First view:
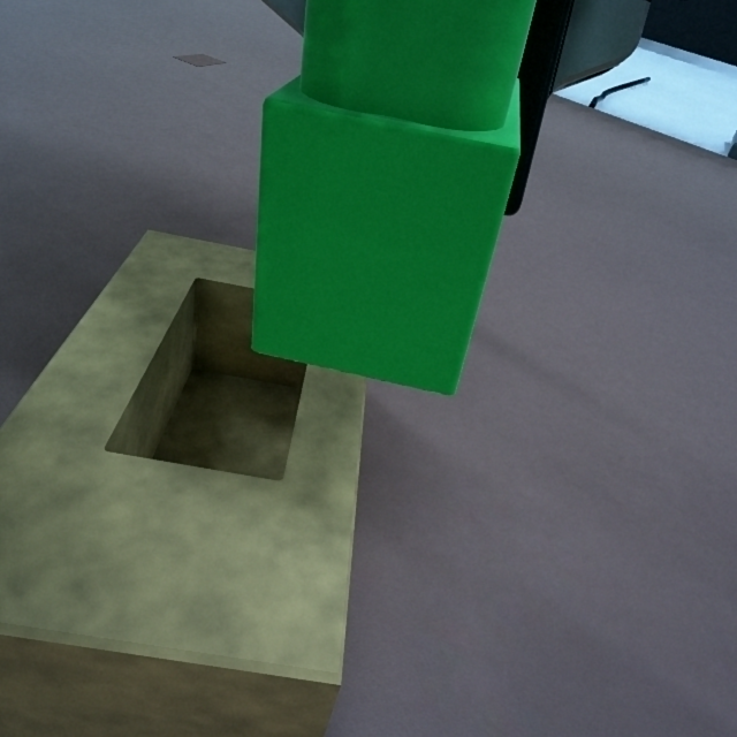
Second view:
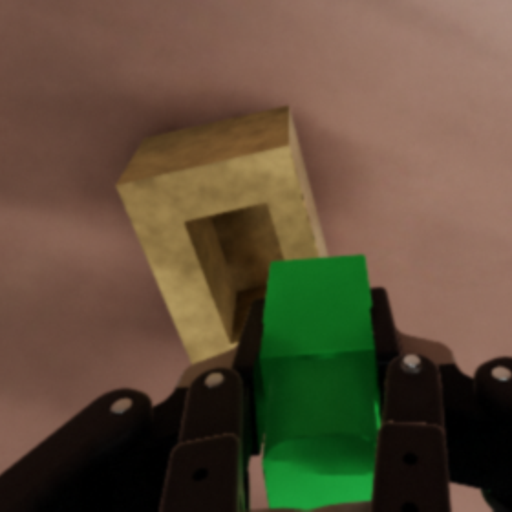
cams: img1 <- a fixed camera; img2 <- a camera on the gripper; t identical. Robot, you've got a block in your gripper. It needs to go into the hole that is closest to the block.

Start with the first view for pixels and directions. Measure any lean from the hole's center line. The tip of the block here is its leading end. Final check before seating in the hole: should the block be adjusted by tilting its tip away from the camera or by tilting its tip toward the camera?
It should be adjusted by tilting its tip 2° away from the camera.

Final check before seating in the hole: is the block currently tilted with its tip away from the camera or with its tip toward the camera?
It is tilted with its tip 2° toward the camera.

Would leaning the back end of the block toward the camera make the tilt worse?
No

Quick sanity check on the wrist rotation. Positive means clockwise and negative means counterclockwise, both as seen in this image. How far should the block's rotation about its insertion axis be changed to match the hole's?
-8°

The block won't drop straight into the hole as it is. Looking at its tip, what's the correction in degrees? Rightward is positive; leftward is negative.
-3°

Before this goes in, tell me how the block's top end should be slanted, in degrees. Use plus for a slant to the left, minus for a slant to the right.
-3°

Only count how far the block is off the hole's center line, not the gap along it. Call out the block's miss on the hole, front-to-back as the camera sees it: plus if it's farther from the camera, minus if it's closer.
-6.7 mm

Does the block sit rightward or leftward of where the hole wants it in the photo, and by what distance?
Rightward, 27.9 mm
